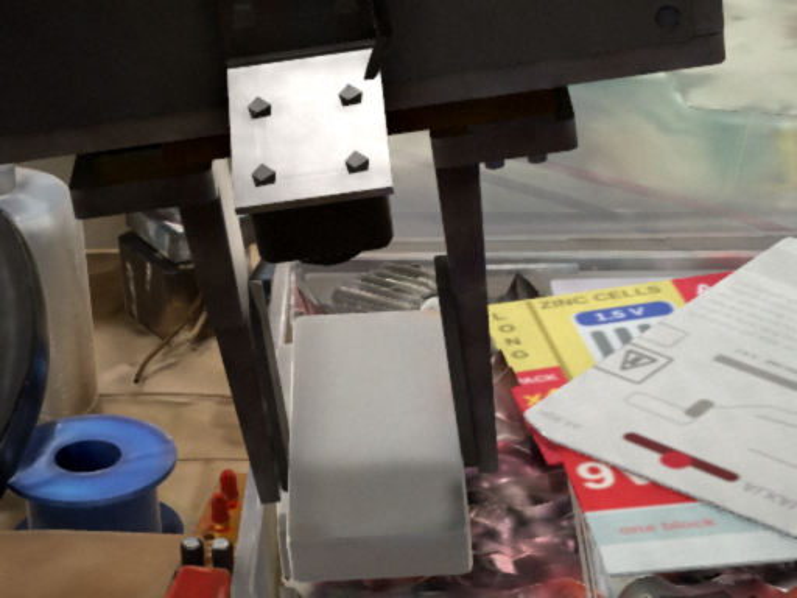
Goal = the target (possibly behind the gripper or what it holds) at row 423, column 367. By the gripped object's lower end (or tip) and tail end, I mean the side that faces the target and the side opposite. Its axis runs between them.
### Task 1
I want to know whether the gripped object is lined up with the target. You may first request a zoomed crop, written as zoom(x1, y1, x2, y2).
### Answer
zoom(200, 198, 600, 598)
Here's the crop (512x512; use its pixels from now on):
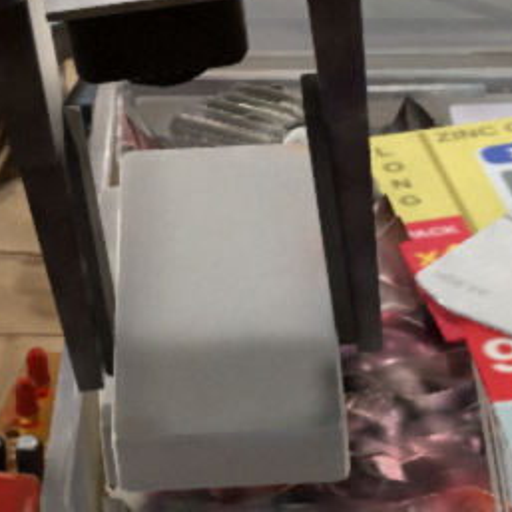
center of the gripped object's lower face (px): (229, 329)
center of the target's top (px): (214, 289)
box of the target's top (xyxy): [93, 171, 351, 427]
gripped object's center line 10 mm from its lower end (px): (227, 279)
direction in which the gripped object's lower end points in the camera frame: [0.04, 0.86, 0.51]
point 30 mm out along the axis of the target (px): (208, 136)
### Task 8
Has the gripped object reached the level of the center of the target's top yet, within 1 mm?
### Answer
no
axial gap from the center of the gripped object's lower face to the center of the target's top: 10 mm
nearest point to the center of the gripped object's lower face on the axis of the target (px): (212, 240)
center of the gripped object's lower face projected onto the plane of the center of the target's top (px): (231, 380)
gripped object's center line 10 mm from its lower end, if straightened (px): (227, 277)
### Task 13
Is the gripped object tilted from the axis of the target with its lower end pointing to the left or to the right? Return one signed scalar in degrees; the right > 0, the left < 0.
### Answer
0
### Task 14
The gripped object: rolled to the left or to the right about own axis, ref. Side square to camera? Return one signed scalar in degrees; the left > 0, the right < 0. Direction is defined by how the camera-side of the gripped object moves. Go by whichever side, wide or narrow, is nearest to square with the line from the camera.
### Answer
1
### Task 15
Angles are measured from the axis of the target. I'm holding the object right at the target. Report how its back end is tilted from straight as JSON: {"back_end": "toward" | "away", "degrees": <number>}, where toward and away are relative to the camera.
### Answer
{"back_end": "toward", "degrees": 4}
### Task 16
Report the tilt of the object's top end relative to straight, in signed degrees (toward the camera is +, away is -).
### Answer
+4°
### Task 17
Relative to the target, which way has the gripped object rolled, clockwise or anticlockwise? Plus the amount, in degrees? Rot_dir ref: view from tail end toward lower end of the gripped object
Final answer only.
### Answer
1° clockwise
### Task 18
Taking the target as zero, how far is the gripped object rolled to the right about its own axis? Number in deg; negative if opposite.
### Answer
-1
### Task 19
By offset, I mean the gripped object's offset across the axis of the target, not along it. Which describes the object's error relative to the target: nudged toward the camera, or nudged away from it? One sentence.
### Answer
It's nudged toward the camera.
